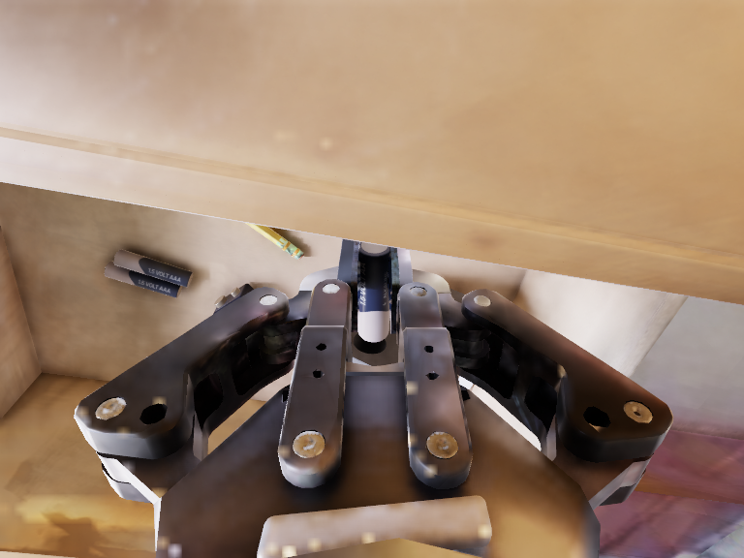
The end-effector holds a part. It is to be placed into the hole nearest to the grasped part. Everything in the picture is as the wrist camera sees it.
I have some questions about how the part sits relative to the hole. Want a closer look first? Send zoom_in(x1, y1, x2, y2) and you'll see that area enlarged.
zoom_in(280, 240, 450, 410)
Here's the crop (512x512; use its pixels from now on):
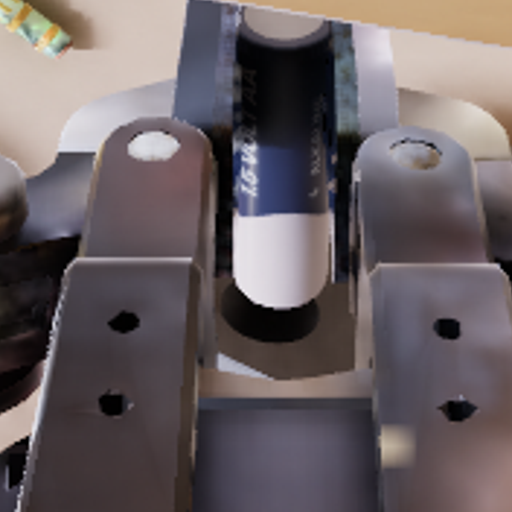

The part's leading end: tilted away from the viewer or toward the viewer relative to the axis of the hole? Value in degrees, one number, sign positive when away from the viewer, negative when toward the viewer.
10

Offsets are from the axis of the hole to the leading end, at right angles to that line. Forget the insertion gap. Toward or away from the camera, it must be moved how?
Away from the camera

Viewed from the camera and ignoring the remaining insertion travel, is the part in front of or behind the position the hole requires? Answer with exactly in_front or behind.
in_front

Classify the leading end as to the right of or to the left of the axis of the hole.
right

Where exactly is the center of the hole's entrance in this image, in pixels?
[269, 308]

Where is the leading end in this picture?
[280, 279]

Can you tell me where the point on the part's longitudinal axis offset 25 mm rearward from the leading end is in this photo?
[282, 159]

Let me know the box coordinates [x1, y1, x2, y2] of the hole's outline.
[219, 275, 319, 343]

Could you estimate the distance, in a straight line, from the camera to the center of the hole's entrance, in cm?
21.5 cm

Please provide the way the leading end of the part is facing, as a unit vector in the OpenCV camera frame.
[-0.01, 0.75, 0.66]

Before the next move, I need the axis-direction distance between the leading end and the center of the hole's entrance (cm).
1.1

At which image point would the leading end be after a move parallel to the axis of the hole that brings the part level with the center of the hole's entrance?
[270, 334]
